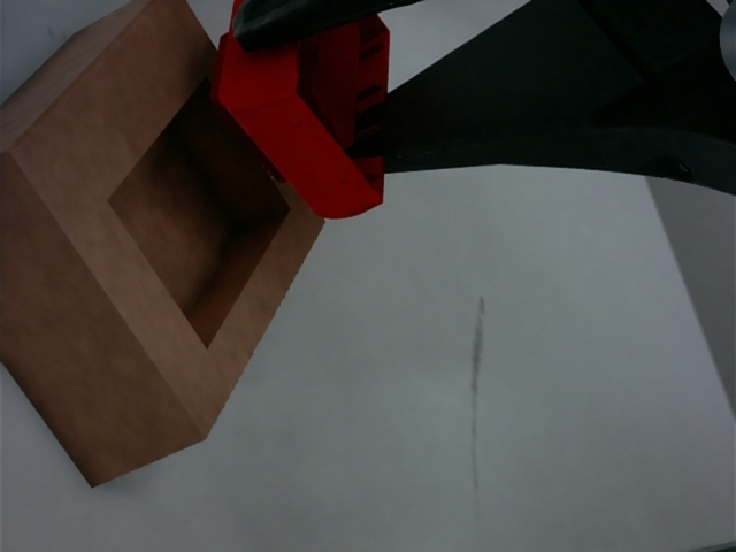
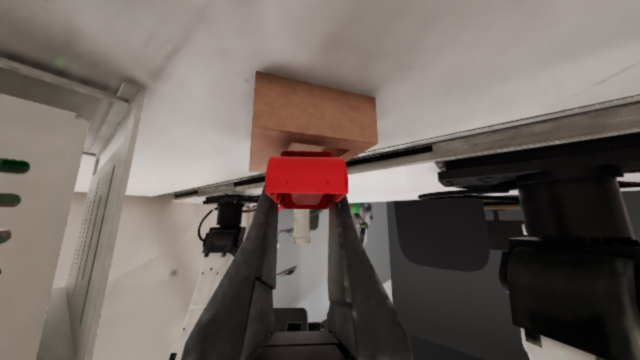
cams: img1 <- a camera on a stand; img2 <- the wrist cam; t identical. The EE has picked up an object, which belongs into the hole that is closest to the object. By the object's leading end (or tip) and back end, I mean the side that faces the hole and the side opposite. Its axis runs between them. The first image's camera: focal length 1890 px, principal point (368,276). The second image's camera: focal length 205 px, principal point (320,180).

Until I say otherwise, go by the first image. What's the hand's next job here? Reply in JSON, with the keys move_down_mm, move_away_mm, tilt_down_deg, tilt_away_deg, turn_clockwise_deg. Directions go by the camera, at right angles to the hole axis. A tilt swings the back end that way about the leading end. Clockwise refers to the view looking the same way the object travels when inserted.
{"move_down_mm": 13.4, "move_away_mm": -24.1, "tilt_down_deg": 1, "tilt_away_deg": -2, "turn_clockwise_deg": 16}

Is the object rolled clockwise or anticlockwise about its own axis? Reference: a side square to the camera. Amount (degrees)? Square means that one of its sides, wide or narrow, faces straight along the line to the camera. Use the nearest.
anticlockwise, 27°
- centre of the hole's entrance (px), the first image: (206,205)
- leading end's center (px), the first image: (251,109)
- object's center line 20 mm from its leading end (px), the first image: (330,67)
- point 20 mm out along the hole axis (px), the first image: (287,165)
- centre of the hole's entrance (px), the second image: (306,161)
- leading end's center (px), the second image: (307,159)
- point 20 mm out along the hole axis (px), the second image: (306,189)
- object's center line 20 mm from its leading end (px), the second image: (306,195)
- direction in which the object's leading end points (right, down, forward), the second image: [-0.01, -0.97, 0.23]
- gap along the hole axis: 7.1 mm
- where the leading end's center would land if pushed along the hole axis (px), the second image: (307,147)
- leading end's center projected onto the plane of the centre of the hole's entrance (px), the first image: (224,123)
